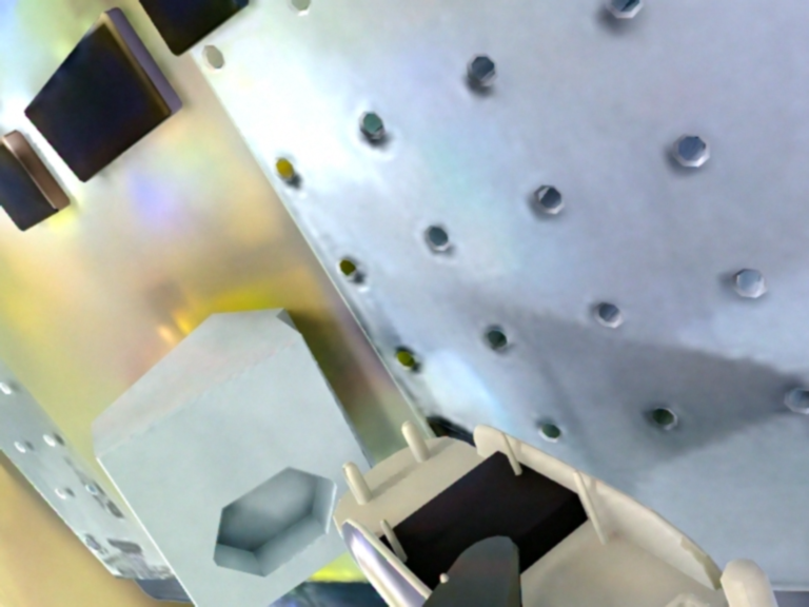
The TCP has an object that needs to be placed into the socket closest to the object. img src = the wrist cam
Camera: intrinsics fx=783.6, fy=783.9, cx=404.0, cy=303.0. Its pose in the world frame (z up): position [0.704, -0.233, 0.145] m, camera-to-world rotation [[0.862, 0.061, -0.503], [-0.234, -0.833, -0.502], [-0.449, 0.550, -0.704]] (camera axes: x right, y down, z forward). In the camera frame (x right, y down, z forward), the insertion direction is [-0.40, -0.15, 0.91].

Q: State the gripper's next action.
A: Swing the object's rear end 2.8 degrees to the left, pivoting on its leading end. Move the object 16 mm to the left and 16 mm toward the bottom of the picture. Then push it straight in.
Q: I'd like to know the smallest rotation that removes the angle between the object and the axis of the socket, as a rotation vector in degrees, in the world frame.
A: [1, -3, 0]
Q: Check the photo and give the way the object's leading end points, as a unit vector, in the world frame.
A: [-0.83, -0.23, -0.50]
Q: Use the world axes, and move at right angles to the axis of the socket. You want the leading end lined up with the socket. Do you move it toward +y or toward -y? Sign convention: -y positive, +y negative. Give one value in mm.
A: 8
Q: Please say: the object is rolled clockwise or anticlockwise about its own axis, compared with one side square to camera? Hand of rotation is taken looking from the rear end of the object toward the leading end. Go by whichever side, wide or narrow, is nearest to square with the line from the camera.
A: clockwise
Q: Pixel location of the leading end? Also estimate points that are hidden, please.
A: [378, 468]
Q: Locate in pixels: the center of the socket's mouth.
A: [276, 522]
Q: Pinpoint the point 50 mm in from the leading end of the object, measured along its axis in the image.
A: [527, 583]
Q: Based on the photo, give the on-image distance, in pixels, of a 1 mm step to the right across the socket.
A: 4.7
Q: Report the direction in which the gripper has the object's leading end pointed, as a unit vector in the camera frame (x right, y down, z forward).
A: [-0.44, -0.13, 0.89]
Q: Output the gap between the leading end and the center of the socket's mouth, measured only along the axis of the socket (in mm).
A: 17 mm
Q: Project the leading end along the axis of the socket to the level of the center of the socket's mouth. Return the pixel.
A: [349, 440]
